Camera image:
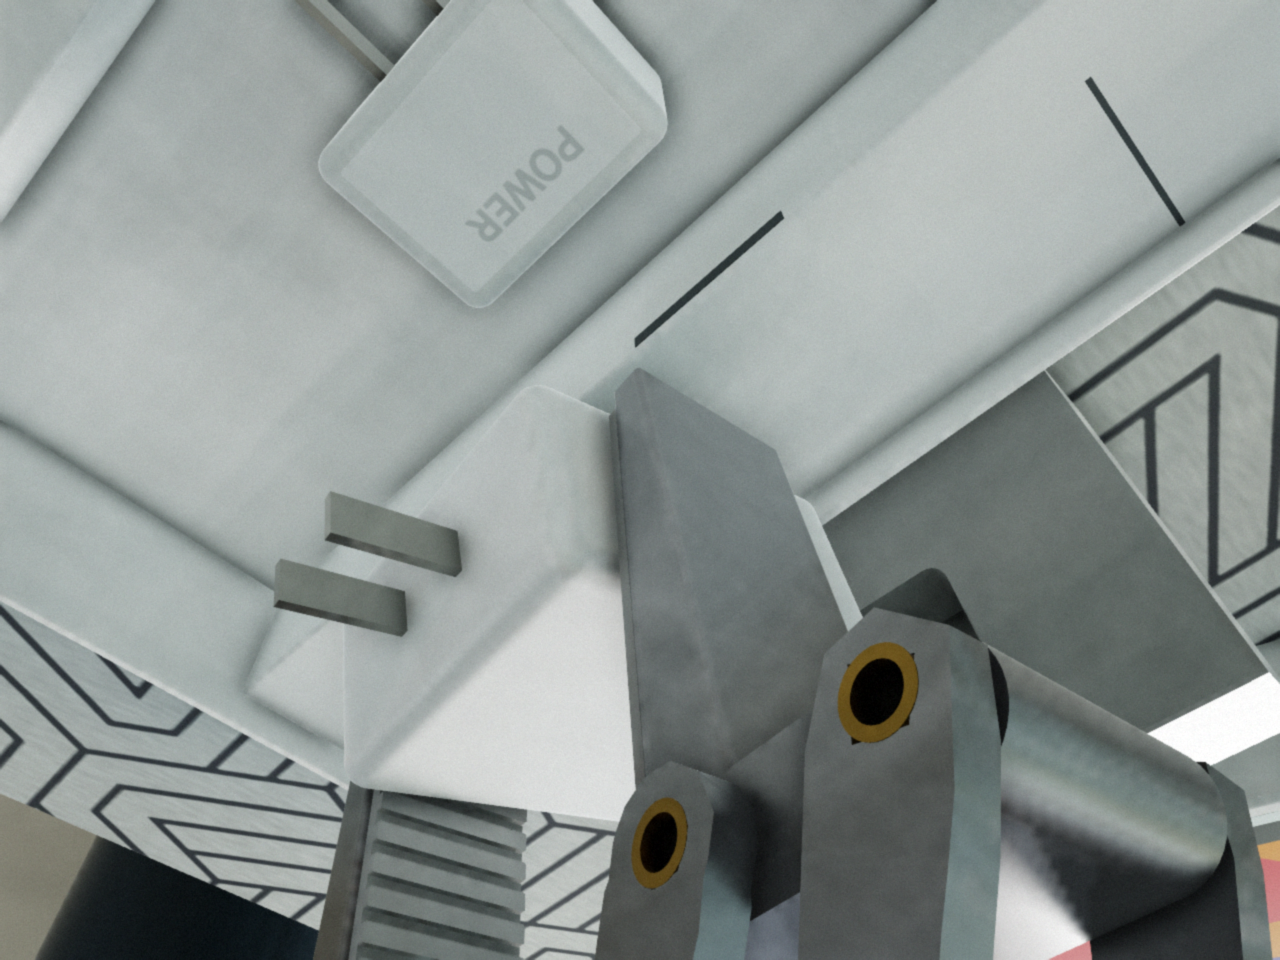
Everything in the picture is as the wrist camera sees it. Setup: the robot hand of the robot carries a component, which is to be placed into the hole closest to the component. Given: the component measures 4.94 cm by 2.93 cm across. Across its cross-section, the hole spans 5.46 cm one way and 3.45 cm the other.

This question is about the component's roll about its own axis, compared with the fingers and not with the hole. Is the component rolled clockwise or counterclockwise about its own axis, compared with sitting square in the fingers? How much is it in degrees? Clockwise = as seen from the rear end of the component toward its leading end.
counterclockwise, 1°

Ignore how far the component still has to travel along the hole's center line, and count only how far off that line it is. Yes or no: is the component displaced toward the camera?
Yes

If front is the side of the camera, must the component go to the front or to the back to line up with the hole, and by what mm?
To the back, 4.3 mm.

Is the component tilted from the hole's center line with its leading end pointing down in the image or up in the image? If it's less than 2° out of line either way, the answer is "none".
up

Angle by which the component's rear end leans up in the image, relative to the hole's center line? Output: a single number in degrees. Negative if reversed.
-8

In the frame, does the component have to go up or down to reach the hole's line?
It has to go up in the frame.

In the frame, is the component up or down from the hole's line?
It's down from the line in the frame.

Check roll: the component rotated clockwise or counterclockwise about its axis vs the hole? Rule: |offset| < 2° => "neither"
neither

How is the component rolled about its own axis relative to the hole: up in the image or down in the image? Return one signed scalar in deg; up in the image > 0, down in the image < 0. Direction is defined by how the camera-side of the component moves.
0

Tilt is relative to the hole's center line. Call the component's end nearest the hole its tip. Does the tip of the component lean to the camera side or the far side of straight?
It leans to the camera side, by 4°.

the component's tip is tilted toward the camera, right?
yes
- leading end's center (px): [735, 667]
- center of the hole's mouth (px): [847, 716]
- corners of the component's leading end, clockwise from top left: [620, 672], [816, 501], [888, 661], [656, 829]
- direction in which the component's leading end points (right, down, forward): [0.76, 0.30, 0.57]
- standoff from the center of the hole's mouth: 37.0 mm
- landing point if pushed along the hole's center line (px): [863, 732]
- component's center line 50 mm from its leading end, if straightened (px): [481, 540]
